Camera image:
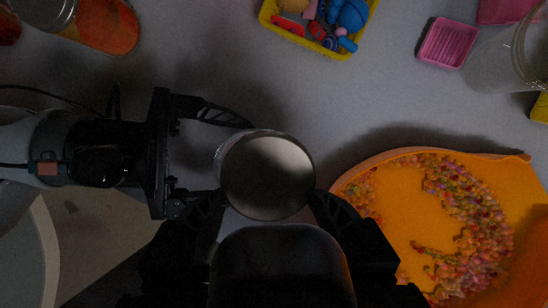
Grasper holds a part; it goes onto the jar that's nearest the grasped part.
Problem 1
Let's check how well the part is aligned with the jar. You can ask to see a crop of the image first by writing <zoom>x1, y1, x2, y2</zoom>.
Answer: <zoom>160, 50, 400, 290</zoom>
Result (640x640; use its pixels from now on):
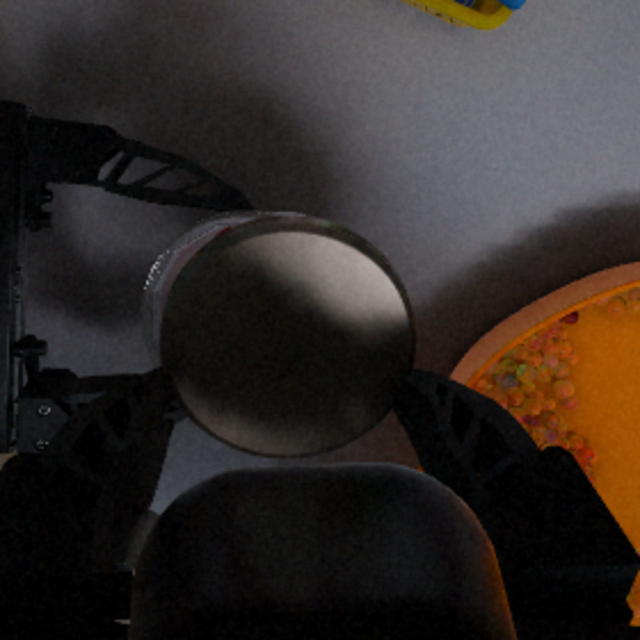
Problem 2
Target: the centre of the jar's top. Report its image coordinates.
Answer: (239, 321)
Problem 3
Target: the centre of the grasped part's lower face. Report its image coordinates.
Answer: (288, 338)
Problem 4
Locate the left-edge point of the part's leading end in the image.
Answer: (162, 344)
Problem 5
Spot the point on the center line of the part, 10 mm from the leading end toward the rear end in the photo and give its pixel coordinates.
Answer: (289, 350)
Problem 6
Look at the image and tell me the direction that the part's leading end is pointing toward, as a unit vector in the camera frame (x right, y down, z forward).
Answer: [-0.05, -0.29, 0.96]
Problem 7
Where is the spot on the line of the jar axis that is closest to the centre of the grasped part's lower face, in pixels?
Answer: (224, 332)
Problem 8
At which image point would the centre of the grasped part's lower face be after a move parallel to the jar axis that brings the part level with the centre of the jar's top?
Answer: (298, 326)
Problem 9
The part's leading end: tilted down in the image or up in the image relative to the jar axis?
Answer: up
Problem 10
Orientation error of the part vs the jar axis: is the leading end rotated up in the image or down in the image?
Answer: up
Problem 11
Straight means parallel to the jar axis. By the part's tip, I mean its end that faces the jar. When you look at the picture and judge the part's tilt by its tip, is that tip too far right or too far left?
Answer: The tip is too far left.
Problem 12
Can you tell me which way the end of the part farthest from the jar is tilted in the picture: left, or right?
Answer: Right
